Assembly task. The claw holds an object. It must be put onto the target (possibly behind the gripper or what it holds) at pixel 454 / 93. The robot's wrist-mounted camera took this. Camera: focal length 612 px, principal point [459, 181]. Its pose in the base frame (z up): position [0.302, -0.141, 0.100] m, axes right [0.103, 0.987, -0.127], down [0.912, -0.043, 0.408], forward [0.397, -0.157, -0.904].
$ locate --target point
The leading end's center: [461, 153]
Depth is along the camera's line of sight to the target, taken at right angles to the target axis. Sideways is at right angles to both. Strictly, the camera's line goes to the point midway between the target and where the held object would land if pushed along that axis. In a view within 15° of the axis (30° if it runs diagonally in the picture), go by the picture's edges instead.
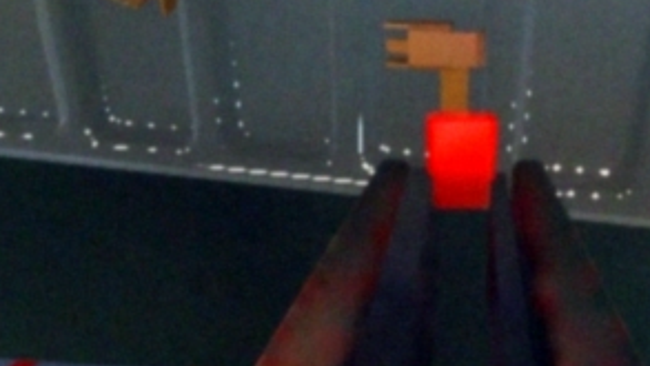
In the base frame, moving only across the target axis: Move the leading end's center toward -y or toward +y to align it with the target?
-y
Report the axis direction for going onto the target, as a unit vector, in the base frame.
[0.00, 0.00, -1.00]
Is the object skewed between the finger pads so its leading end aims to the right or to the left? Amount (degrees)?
0 degrees
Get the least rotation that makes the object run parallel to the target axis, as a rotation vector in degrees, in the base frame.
[6, 1, 0]
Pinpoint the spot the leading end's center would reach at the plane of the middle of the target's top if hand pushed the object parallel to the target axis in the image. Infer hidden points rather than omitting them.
[481, 94]
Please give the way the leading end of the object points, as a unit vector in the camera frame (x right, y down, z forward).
[0.02, -0.38, 0.92]
